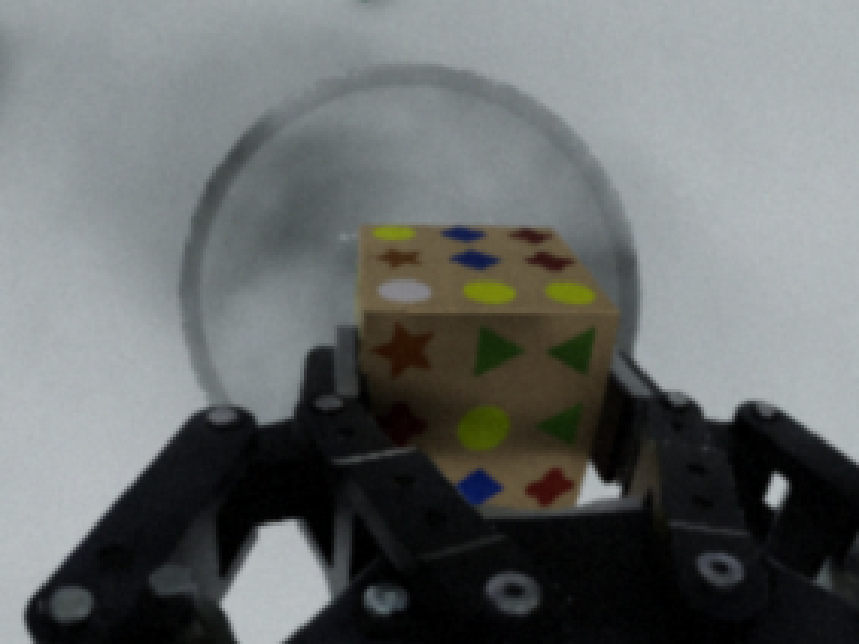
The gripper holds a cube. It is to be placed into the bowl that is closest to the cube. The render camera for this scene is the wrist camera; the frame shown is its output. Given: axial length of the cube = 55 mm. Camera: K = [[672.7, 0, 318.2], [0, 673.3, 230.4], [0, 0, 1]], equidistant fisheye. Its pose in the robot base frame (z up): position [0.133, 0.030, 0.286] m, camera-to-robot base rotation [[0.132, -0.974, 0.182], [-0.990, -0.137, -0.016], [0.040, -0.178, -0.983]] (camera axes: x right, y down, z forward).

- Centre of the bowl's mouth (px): (424, 290)
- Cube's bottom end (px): (449, 313)
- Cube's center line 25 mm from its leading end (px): (462, 356)
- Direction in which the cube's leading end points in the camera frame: [0.04, -0.32, 0.95]
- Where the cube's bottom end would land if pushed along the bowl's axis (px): (434, 317)
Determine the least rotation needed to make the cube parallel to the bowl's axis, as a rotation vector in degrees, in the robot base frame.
[0, 29, 0]
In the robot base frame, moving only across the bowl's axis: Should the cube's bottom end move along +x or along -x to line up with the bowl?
+x
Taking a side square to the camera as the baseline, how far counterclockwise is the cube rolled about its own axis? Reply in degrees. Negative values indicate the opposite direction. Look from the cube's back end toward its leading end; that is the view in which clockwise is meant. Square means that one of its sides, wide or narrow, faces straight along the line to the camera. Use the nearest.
-20.5
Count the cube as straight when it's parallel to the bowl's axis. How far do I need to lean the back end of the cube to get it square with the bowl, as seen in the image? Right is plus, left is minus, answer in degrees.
4.1°
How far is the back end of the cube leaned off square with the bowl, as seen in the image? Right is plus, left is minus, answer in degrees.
-4.1°
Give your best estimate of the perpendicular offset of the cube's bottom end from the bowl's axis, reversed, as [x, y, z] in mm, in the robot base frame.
[7.8, 4.2, 0.0]
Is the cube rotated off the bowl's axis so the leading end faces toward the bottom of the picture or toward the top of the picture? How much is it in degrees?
29.1° up
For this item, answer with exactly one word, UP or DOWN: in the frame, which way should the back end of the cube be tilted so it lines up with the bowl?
UP
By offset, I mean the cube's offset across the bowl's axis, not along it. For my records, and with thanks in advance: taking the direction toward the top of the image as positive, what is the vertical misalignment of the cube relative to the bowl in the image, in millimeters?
-8.3 mm
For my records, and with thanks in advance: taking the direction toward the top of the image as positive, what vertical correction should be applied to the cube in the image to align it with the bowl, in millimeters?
+8.3 mm
